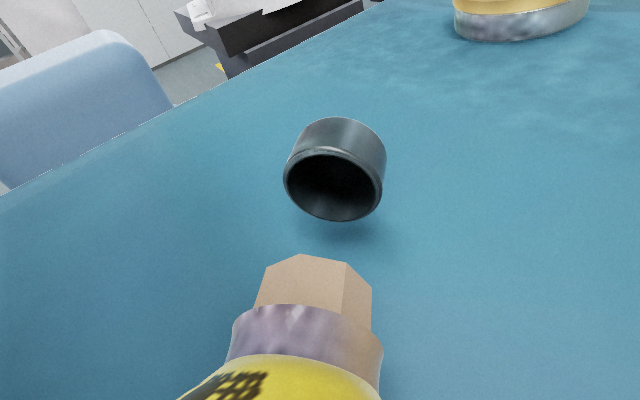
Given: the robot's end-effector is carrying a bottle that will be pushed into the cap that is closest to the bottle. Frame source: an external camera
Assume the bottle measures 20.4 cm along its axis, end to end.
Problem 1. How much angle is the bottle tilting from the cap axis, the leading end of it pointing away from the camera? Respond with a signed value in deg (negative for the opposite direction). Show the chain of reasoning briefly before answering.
If it were straight, the bottle would be seen about 62° from end-on
It's seen about 57° from end-on
Its back end leans 62 - 57 = 5° nearer to the camera, so its leading end points further from the camera
Answer: 5
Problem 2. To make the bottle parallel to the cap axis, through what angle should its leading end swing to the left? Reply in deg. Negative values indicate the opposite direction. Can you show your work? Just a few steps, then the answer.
Leading end at x=316, y=289
10 mm back along its center line: x=309, y=332
If it were straight, that would be at x=305, y=333
The difference has a component of 3.5 px to the right
At about 5.0 px/mm, that's 3.5 / 5.0 = 0.7 mm
Its back end leans asin(0.7 / 10) = 4° that way, so its leading end points to the left
Answer: -4
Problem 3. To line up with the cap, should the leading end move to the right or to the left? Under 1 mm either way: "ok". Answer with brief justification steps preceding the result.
Leading end at x=316, y=289, cap at x=330, y=190
Gap along the axis ≈ 32.7 mm
Pushed straight in, it lands at x=343, y=189
Its miss has a component of 11.8 px to the right
Scale that way ≈ 3.47 px/mm
Offset = 11.8 / 3.47 = 3.4 mm
Answer: left
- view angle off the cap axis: 46°
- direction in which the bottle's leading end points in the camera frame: [0.14, -0.65, 0.74]
